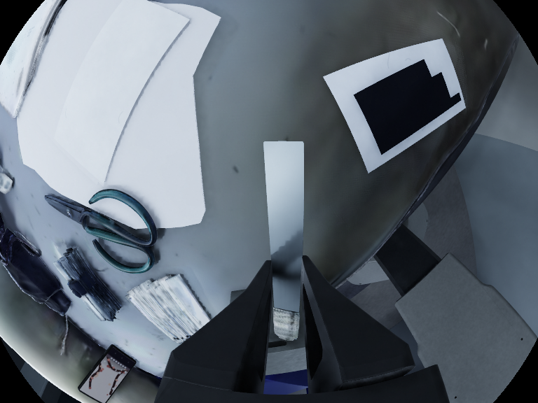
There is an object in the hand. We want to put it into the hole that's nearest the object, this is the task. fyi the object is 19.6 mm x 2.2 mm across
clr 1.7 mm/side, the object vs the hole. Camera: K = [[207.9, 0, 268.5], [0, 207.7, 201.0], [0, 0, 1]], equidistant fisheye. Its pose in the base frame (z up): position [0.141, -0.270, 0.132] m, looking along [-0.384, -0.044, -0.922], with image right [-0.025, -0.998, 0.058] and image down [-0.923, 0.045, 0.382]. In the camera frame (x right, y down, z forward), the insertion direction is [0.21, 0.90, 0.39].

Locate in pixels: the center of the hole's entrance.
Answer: [272, 344]
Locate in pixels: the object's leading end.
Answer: [286, 339]
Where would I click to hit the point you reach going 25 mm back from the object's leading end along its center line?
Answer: [286, 323]
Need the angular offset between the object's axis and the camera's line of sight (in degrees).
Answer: 28
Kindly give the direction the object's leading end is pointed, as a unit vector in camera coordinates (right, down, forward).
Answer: [0.05, 0.91, 0.40]
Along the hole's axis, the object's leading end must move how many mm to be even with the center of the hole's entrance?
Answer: 3.1 mm
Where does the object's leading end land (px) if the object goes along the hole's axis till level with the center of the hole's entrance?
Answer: [286, 340]
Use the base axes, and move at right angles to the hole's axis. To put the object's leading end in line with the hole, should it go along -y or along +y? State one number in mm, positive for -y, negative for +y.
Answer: -11.5
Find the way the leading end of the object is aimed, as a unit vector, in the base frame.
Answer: [-1.00, -0.03, -0.02]
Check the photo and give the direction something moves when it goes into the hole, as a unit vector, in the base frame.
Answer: [-0.98, -0.19, 0.00]
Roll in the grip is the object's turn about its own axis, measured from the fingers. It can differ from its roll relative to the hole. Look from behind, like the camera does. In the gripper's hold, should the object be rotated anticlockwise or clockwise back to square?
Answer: It should be rotated anticlockwise by 16 degrees.
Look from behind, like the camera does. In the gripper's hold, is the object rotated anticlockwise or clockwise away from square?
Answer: It's rotated clockwise by 16 degrees.
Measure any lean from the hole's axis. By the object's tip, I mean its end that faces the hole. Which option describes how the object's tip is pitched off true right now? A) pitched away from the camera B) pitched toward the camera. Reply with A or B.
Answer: A
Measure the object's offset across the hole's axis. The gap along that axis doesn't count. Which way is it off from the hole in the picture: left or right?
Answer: Right
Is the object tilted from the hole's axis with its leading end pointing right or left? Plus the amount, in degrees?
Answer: 9° left
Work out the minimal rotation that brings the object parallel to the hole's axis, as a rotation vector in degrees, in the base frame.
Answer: [0, 1, 9]
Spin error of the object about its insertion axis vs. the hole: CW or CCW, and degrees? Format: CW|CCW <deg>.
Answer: CW 22
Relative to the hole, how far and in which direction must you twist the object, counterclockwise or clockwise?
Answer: Twist it 22° counterclockwise.
